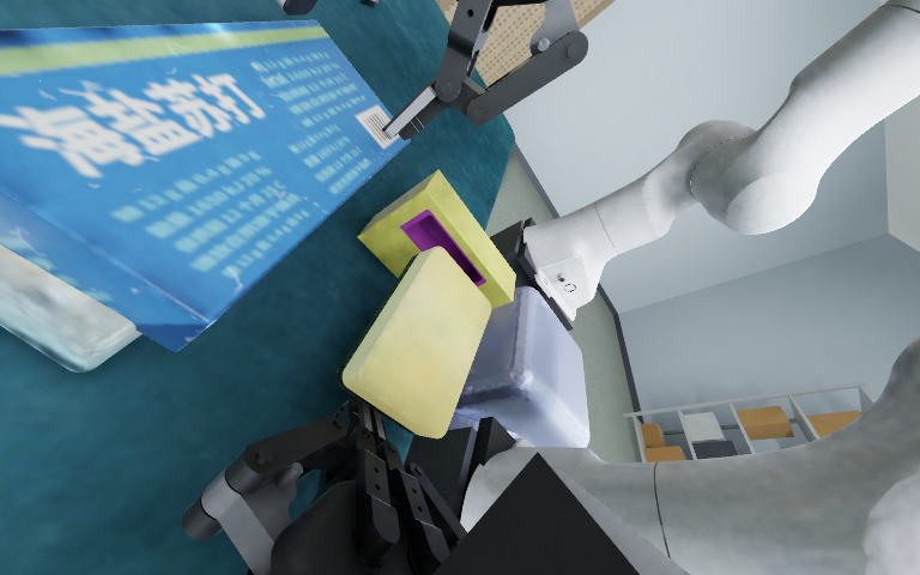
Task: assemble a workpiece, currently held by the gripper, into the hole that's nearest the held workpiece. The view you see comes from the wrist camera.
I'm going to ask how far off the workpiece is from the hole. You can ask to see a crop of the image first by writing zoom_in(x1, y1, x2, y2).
zoom_in(320, 150, 670, 500)
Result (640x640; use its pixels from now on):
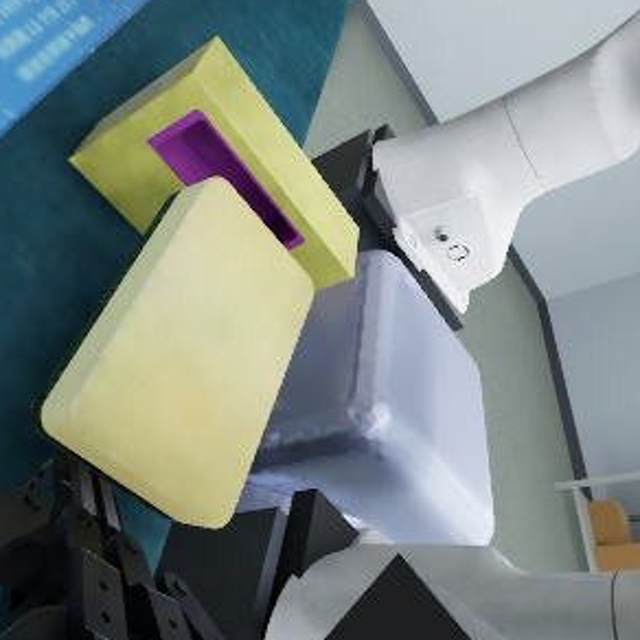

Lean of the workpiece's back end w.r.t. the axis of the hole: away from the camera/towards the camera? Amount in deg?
11° away

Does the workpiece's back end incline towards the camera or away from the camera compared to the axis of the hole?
Away

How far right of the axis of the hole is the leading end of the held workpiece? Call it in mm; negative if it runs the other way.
16

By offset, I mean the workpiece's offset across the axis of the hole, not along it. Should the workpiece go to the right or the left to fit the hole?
It should go to the left.

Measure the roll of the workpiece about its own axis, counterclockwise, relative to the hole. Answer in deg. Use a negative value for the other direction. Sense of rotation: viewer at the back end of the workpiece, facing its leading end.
0
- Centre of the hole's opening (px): (229, 193)
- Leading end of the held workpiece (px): (249, 237)
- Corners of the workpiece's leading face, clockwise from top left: (180, 191), (223, 173), (315, 280), (271, 289)
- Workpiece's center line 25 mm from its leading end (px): (228, 280)
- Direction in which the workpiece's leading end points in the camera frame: [0.35, -0.73, 0.59]
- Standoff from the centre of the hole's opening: 29 mm
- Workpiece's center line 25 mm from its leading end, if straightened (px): (236, 276)
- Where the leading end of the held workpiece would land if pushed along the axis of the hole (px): (262, 197)
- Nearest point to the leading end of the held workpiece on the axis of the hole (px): (213, 231)
